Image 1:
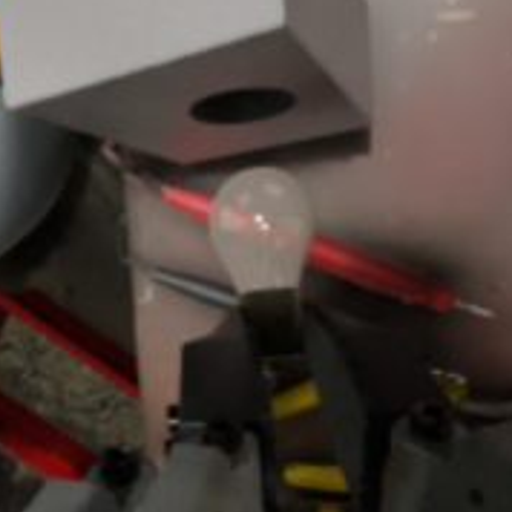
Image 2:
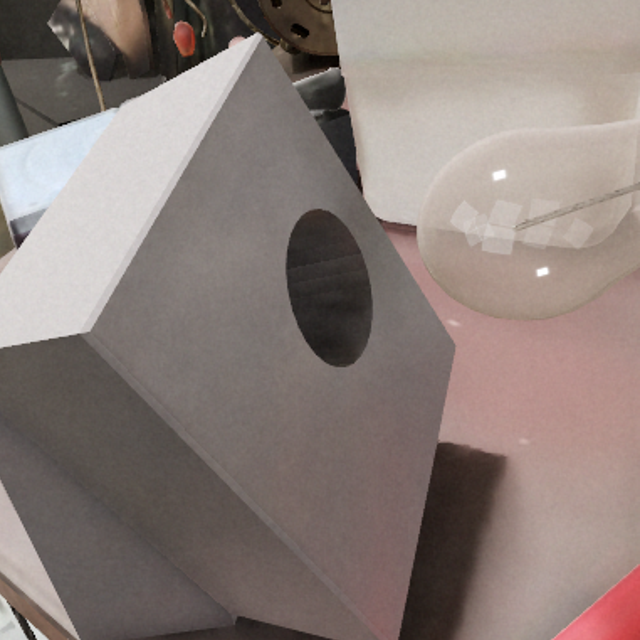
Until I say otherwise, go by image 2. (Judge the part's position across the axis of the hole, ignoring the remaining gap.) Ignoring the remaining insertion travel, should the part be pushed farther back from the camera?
No.
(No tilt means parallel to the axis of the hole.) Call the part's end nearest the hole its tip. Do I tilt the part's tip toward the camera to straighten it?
Yes.
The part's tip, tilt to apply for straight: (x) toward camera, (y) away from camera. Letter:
x
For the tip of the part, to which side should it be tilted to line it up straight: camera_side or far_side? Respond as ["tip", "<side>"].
["tip", "camera_side"]
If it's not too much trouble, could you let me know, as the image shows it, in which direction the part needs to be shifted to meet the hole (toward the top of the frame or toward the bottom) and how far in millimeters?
Toward the bottom of the frame, 1.9 mm
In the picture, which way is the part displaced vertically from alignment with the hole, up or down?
Up
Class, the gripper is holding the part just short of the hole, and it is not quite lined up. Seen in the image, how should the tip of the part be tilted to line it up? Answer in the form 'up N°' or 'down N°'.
up 8°
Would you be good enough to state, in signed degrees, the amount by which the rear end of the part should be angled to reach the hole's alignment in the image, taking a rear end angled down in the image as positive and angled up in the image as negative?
+8°
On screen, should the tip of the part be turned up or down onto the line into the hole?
up
